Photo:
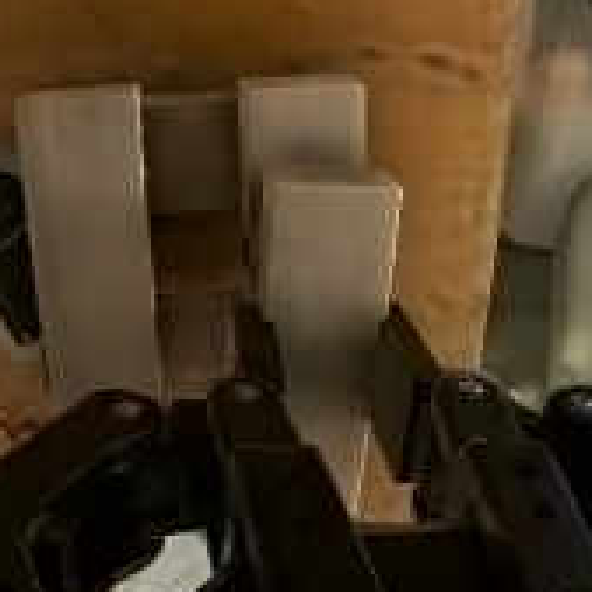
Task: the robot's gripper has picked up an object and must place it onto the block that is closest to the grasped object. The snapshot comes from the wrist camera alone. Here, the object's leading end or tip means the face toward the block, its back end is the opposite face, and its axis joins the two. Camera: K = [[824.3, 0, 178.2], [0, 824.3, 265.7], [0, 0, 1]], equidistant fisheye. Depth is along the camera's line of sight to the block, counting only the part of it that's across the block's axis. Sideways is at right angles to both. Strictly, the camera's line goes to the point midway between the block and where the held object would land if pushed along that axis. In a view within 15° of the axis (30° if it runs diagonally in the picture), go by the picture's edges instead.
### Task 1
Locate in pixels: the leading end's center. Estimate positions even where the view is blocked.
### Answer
(309, 336)
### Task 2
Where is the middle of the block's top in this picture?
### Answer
(307, 263)
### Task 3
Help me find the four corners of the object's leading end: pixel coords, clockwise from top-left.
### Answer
(263, 163), (384, 168), (343, 478), (241, 479)
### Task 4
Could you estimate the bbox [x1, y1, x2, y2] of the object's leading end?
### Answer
[241, 163, 384, 479]
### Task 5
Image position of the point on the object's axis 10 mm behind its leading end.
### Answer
(316, 357)
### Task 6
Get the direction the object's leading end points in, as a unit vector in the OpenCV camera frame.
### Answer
[-0.01, -0.36, 0.93]
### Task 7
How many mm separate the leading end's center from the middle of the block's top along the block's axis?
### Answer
2.6 mm
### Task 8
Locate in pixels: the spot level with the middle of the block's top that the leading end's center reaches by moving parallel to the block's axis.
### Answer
(307, 331)
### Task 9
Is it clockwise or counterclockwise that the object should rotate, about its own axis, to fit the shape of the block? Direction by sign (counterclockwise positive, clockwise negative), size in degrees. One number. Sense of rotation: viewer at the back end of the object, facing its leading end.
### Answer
5.0
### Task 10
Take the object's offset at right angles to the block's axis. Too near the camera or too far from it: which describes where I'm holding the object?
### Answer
Too far from it.
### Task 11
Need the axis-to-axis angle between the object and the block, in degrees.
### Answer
1.0 degrees
